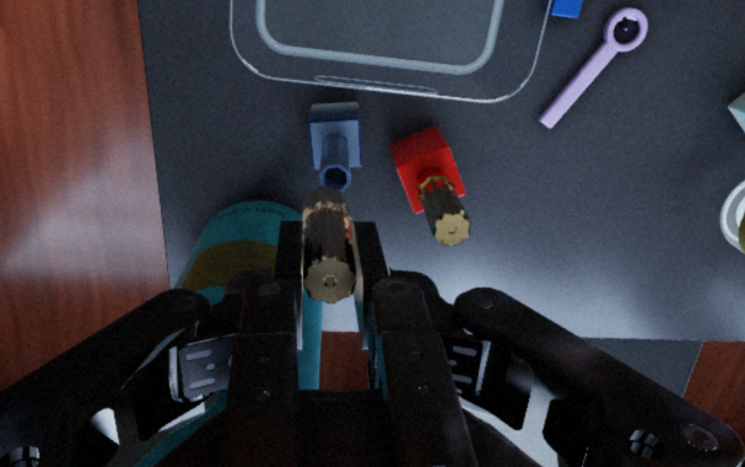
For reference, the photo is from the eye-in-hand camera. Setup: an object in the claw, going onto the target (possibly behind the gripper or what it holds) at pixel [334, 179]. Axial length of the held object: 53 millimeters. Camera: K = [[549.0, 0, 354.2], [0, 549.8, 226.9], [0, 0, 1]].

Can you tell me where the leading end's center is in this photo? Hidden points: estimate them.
(324, 206)

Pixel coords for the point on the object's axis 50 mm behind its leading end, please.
(329, 275)

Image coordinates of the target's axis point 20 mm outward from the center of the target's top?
(334, 196)

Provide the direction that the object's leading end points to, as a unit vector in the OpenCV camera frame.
[-0.08, -0.43, 0.90]

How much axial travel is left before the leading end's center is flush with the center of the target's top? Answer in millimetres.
28.9 mm

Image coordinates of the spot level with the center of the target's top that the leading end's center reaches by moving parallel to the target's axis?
(326, 179)

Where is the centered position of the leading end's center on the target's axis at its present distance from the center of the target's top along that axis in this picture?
(334, 205)

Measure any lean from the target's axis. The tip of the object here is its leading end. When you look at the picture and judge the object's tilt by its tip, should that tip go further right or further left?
The tip should go further right.

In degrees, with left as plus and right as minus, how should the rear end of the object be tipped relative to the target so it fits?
+3°

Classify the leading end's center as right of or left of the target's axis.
Left

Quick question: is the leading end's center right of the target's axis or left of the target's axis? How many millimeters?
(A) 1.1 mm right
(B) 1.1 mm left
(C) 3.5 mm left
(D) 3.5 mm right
C
